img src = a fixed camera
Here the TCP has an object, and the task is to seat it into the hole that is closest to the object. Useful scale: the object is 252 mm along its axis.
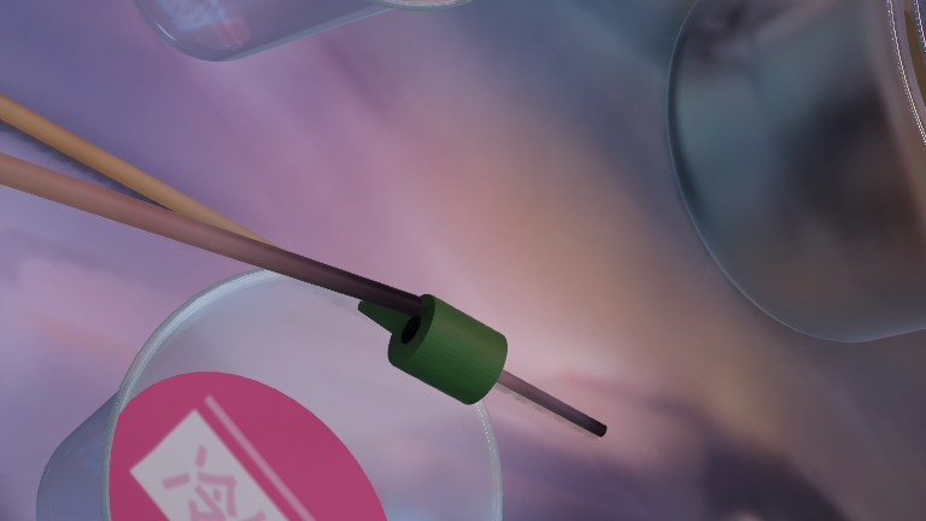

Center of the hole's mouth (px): (411, 329)
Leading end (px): (415, 306)
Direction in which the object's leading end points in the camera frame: [0.76, 0.28, 0.58]
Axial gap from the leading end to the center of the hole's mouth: 1.8 mm
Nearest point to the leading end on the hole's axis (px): (404, 325)
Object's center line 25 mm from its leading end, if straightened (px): (317, 251)
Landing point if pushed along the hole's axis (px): (422, 309)
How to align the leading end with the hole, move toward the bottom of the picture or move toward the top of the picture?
Down
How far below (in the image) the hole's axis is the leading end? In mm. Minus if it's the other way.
-4.8
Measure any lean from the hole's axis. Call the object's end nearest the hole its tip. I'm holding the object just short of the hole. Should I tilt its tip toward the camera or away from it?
Toward the camera.
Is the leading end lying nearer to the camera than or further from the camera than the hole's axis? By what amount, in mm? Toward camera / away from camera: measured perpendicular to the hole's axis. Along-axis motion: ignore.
0.3 mm nearer
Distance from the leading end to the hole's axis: 4.8 mm
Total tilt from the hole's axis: 15°
